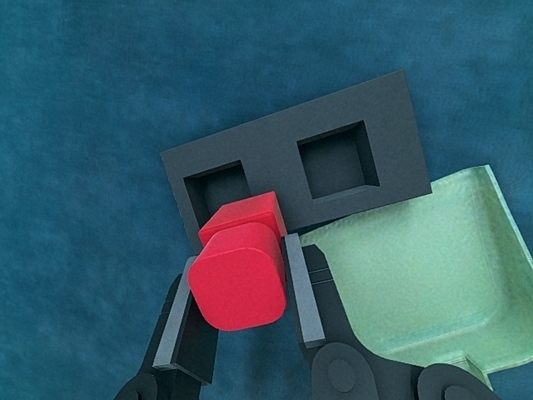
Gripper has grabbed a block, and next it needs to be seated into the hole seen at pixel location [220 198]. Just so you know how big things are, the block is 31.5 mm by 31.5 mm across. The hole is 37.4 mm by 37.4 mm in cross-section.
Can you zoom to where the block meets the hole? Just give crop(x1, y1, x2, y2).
crop(100, 110, 370, 380)
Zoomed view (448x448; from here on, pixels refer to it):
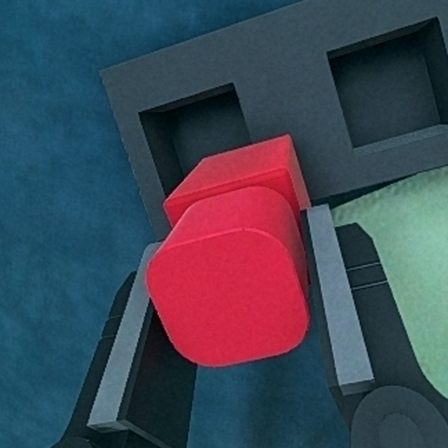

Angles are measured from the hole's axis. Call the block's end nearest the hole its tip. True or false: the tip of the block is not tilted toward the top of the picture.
False

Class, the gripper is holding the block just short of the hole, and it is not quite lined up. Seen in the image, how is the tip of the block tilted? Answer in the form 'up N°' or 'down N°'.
up 8°
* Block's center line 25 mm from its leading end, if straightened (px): x=245, y=209

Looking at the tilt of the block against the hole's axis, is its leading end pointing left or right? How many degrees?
3 degrees left

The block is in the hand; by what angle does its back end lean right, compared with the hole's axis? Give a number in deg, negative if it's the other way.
3
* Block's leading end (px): x=259, y=188
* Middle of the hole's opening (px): x=200, y=147

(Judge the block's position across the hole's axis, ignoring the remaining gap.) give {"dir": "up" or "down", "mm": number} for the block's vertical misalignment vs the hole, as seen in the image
{"dir": "down", "mm": 14}

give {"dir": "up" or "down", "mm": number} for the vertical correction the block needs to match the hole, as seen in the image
{"dir": "up", "mm": 14}
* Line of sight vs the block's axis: 22 degrees
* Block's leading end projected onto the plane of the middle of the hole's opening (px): x=260, y=185
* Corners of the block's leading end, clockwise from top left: x=201, y=158, x=289, y=133, x=314, y=217, x=231, y=238
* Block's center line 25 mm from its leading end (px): x=250, y=221
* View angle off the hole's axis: 20 degrees
